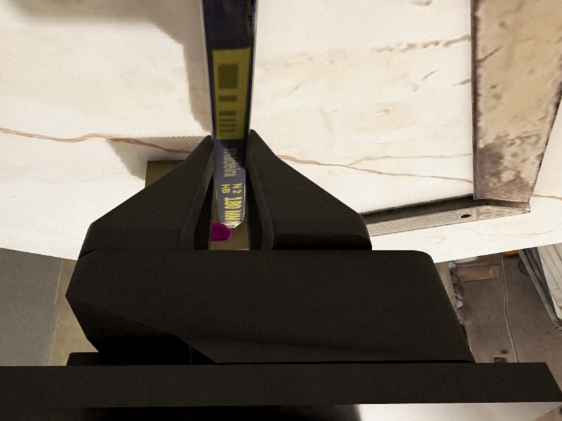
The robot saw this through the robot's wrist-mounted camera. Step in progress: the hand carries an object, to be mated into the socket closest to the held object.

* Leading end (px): [231, 227]
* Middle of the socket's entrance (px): [215, 231]
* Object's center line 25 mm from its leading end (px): [231, 207]
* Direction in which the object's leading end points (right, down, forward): [-0.05, 0.45, 0.89]
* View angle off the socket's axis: 18.8°
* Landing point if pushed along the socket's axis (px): [232, 231]
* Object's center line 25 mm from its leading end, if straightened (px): [227, 211]
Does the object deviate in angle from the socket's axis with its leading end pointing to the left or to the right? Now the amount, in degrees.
Left, 5.7°
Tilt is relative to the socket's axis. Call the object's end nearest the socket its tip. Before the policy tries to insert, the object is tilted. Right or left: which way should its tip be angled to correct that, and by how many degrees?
Right, 5.7 degrees
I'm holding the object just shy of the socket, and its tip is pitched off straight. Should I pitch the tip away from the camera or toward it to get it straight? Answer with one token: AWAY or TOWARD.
AWAY
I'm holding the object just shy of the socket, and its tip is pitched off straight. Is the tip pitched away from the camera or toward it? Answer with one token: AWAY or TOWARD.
TOWARD
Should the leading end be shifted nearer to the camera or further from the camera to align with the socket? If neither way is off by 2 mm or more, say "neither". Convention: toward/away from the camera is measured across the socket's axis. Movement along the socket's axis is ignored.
Further
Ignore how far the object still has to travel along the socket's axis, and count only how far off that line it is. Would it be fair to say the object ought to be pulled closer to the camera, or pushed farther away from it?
pushed
